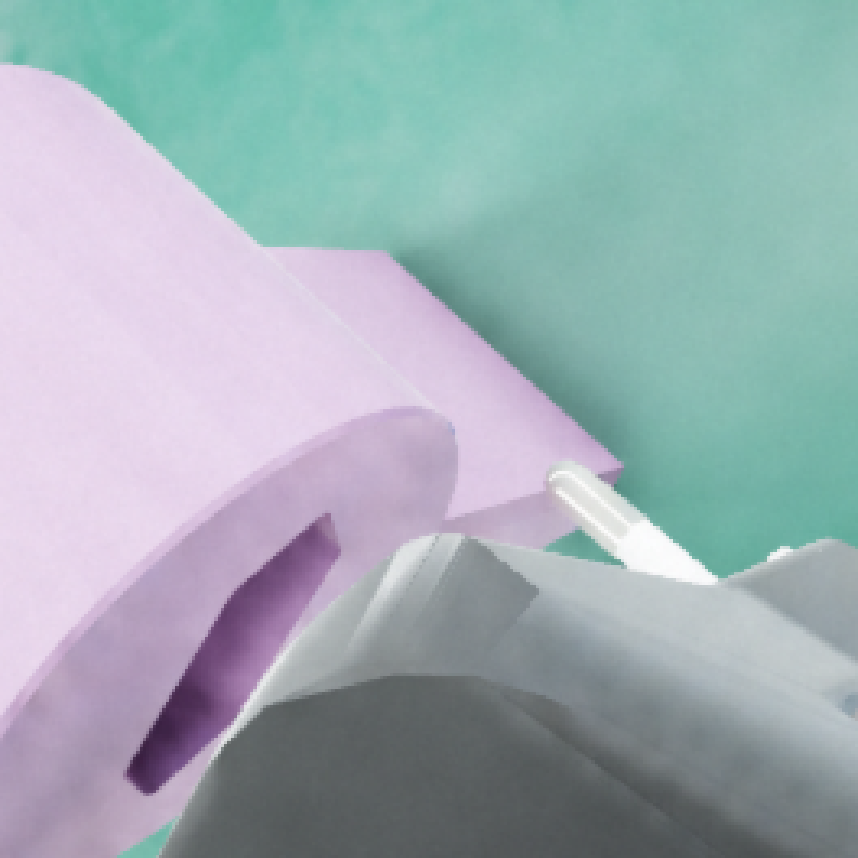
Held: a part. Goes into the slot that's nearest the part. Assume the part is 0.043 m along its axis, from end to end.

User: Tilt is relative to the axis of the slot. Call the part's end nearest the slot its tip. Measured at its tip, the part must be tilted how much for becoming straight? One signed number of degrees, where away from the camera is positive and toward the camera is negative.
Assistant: -7°
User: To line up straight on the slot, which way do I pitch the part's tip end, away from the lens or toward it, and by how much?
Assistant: Toward the lens, 7°
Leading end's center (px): (505, 550)
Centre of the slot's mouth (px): (232, 663)
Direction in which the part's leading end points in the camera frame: [-0.69, -0.65, 0.32]
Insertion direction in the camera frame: [-0.71, -0.67, 0.21]
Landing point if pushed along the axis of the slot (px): (414, 466)
